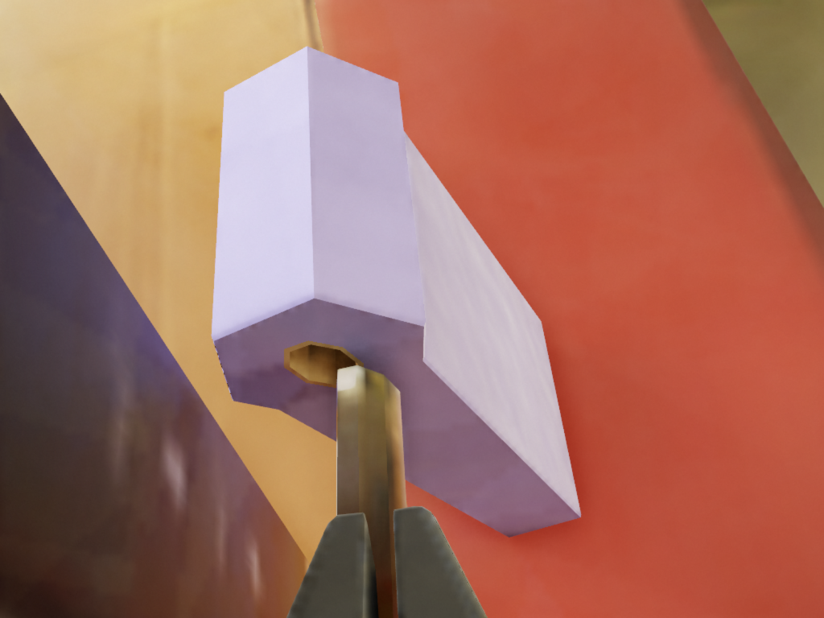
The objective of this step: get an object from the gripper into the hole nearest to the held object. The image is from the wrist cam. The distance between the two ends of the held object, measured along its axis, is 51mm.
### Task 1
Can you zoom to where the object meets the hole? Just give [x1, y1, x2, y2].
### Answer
[190, 228, 580, 618]
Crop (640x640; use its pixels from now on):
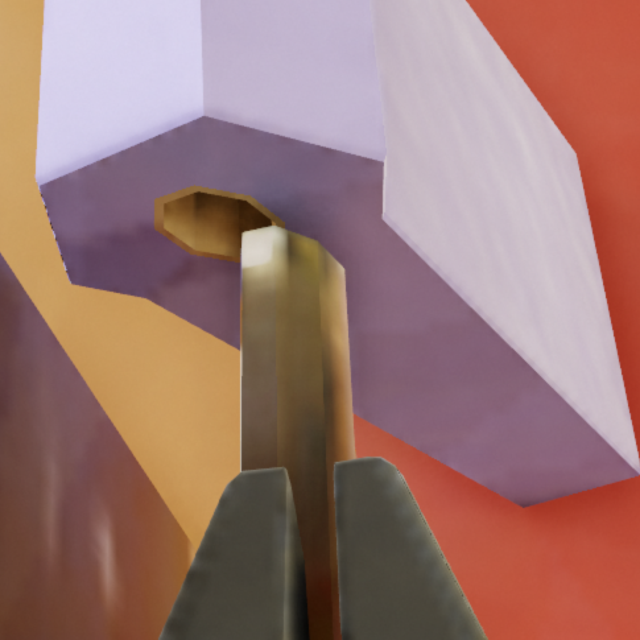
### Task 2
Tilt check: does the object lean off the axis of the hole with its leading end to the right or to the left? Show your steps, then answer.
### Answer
Leading end at (292, 256)
20 mm back along its center line: (299, 505)
If it were straight, that would be at (310, 521)
The difference has a component of 10.8 px to the left
At about 15.56 px/mm, that's 10.8 / 15.56 = 0.7 mm
Its tail end leans asin(0.7 / 20) = 2° that way, so its leading end points to the right
Answer: Right
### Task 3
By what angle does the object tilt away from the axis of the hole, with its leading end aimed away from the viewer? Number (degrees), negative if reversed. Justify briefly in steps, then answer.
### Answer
Leading end at (292, 256)
20 mm back along its center line: (299, 505)
If it were straight, that would be at (310, 521)
The difference has a component of 14.8 px toward the viewer
At about 5.65 px/mm, that's 14.8 / 5.65 = 2.6 mm
Its tail end leans asin(2.6 / 20) = 7° that way, so its leading end points away from the viewer
Answer: +7
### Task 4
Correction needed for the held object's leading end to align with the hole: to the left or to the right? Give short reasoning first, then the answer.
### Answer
Leading end at (292, 256), hole at (220, 226)
Gap along the axis ≈ 2.9 mm
Pushed straight in, it lands at (290, 222)
Its miss has a component of 70.1 px to the right
Scale that way ≈ 13.55 px/mm
Offset = 70.1 / 13.55 = 5.2 mm
Answer: Left
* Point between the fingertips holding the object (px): (322, 533)
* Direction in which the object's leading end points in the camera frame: [-0.06, -0.73, 0.68]
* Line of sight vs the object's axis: 52°
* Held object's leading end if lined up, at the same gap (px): (221, 260)
